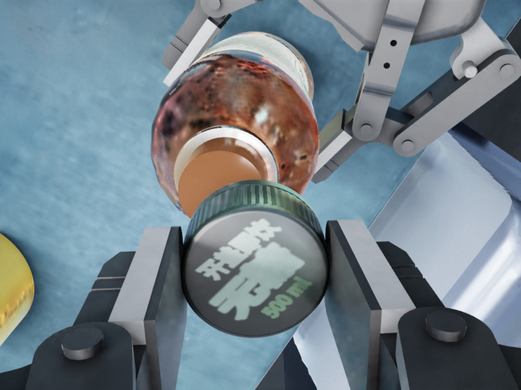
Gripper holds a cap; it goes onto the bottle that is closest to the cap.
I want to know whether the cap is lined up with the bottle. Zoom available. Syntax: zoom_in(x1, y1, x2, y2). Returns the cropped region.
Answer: zoom_in(110, 100, 380, 370)
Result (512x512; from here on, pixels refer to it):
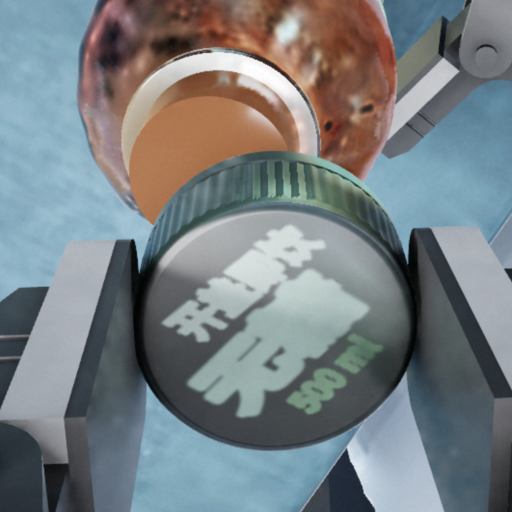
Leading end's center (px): (273, 271)
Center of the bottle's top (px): (211, 175)
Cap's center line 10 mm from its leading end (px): (277, 310)
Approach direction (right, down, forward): [0.01, -0.36, 0.93]
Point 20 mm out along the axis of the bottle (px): (199, 228)
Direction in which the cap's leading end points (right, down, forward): [-0.05, -0.34, 0.94]
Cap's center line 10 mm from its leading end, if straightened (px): (271, 311)
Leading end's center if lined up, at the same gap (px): (187, 280)
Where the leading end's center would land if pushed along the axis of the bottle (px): (278, 168)
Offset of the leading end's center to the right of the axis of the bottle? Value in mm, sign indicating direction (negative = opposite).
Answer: 10.0
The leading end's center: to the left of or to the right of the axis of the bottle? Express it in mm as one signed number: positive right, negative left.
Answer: 10.0
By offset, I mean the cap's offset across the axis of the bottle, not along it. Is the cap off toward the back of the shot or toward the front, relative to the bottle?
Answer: Toward the front
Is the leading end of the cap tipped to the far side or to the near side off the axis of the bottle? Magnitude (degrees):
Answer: 1° to the far side
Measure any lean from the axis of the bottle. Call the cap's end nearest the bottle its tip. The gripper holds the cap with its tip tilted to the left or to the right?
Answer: The tip is tilted to the left.
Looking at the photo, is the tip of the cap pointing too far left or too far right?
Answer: It's pointing too far left.
